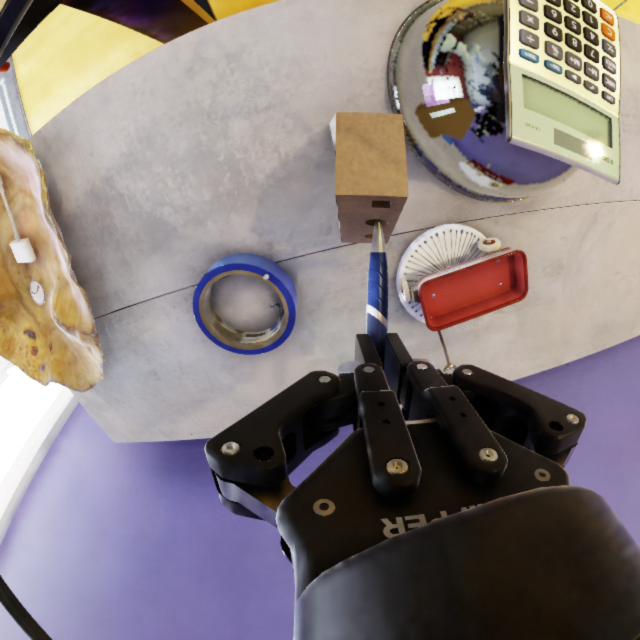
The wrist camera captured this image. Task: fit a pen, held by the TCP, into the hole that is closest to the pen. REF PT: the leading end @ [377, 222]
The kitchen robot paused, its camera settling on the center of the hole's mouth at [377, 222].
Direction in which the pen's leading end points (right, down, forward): [-0.01, -0.98, -0.20]
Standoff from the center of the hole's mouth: 1 mm
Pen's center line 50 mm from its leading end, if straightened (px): [377, 320]
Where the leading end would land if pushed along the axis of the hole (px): [377, 219]
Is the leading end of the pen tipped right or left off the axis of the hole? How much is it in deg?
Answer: 0.0°
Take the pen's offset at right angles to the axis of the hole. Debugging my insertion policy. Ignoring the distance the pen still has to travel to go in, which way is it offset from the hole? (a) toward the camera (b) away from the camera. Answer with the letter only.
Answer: a
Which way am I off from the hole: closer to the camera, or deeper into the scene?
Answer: Closer to the camera.
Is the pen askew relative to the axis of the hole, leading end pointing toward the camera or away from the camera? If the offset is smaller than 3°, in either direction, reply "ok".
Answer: Toward
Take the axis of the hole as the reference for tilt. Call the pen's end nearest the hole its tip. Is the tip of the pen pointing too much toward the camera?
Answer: Yes
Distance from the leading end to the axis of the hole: 5 mm
